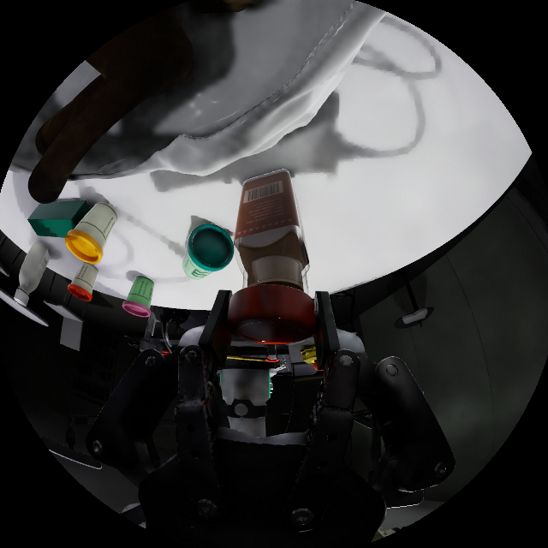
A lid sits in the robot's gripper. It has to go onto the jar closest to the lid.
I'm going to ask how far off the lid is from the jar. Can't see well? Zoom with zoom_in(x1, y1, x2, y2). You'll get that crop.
zoom_in(180, 220, 320, 360)
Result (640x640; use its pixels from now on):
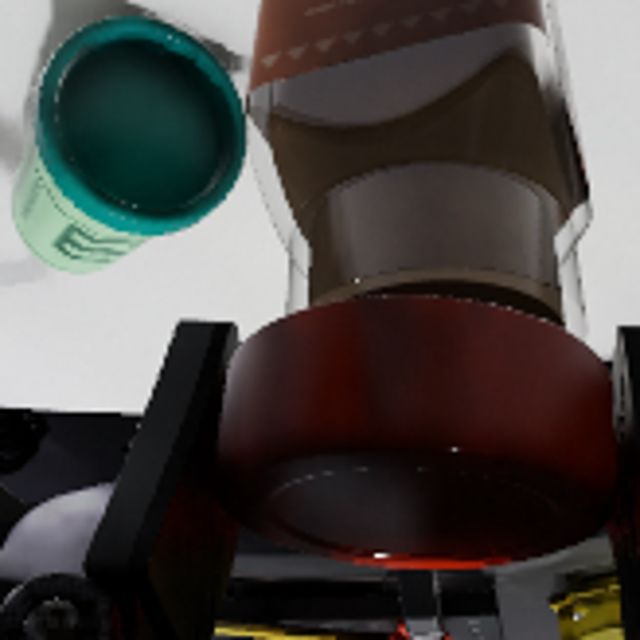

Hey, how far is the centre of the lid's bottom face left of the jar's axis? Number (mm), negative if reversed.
2.2

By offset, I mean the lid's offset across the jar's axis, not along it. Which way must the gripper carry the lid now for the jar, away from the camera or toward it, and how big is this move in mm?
Away from the camera, 5.6 mm.

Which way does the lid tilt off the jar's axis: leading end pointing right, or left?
right

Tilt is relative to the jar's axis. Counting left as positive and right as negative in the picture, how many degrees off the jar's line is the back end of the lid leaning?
4°

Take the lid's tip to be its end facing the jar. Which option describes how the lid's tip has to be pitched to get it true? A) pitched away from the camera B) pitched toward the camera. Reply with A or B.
B

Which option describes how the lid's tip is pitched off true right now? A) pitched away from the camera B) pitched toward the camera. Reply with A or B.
A

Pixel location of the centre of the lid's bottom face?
(419, 395)

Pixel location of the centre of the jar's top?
(435, 348)

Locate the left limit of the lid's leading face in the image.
(231, 388)

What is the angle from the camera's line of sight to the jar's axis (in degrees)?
63

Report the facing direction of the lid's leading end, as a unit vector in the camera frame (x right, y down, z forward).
[0.04, -0.81, 0.58]

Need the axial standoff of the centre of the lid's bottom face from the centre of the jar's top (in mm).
8.8

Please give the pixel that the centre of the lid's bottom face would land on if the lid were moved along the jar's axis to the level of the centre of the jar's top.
(417, 328)
